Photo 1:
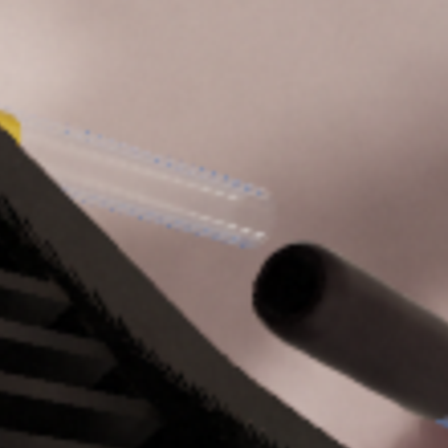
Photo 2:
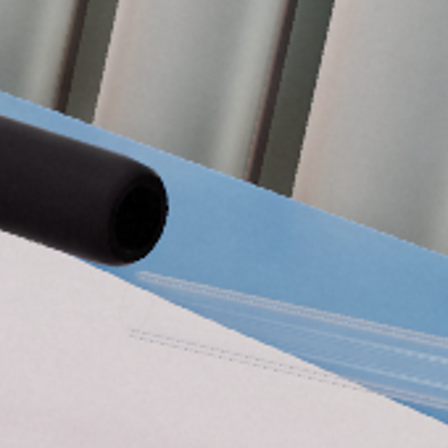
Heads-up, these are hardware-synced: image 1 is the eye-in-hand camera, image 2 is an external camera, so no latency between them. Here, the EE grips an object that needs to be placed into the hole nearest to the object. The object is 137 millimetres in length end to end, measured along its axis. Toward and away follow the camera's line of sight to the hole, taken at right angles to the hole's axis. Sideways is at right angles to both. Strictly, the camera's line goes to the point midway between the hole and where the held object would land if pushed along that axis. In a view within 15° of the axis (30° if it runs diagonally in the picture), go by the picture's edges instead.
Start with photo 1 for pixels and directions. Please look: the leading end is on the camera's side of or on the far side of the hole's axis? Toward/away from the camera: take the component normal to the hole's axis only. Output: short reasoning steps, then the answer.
Photo 1: leading end at [253, 218], hole at [289, 285]
Photo 2: leading end at [136, 303], hole at [136, 218]
Let g be the gap along the axis, d the offset away from photo 1's camera, and s the offset downward in photo 1
s ≈ -3.5 mm
In photo 1 it looks 6.0 mm out along the axis: 0.67 g + 0.74 d + 0.01 s = 6.0
In photo 2 it looks 6.7 mm across the axis (down is positive): 0.77 d - 0.63 s = 6.7
Solving: g = 2.6 mm, d = 5.8 mm
Answer: far side
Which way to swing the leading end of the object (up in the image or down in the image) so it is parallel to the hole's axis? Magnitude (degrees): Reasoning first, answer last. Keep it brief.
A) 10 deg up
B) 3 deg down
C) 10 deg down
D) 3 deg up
Leading end at [253, 218]
20 mm back along its center line: [99, 171]
If it were straight, that would be at [112, 129]
The difference has a component of 43.1 px down in the image
At about 12.03 px/mm, that's 43.1 / 12.03 = 3.6 mm
Its back end leans asin(3.6 / 20) = 10° that way, so its leading end points up in the image
Answer: C
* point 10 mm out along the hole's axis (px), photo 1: [223, 245]
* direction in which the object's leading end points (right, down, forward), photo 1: [0.66, 0.18, 0.73]
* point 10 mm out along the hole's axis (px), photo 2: [230, 255]
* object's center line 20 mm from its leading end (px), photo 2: [352, 352]
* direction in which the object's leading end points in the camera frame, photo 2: [-0.76, -0.16, 0.63]
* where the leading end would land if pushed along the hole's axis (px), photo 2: [113, 294]
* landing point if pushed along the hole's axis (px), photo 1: [269, 228]
